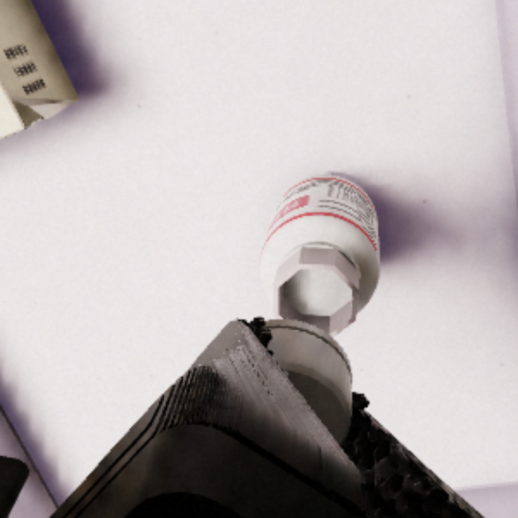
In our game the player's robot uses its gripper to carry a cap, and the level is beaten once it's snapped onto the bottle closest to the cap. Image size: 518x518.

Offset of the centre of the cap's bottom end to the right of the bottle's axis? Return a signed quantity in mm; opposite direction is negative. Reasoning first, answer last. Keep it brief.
Leading end at (283, 373), bottle at (315, 302)
Gap along the axis ≈ 38.0 mm
Pushed straight on, it lands at (297, 294)
Its miss has a component of 18.4 px left
Scale that way ≈ 3.71 px/mm
Offset = 18.4 / 3.71 = 5.0 mm
Answer: -5.0
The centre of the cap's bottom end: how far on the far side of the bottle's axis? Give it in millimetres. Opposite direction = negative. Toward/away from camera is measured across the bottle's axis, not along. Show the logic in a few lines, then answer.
Leading end at (283, 373), bottle at (315, 302)
Gap along the axis ≈ 38.0 mm
Pushed straight on, it lands at (297, 294)
Its miss has a component of 6.2 px to the near side
Scale that way ≈ 3.28 px/mm
Offset = 6.2 / 3.28 = 1.9 mm
Answer: -1.9
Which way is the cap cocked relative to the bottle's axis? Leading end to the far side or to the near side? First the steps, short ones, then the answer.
Leading end at (283, 373)
10 mm back along its center line: (280, 404)
If it were straight, that would be at (279, 400)
The difference has a component of 3.2 px to the far side
At about 3.86 px/mm, that's 3.2 / 3.86 = 0.8 mm
Its rear end leans asin(0.8 / 10) = 5° that way, so its leading end points to the near side
Answer: Near side
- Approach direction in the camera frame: [0.10, -0.51, 0.85]
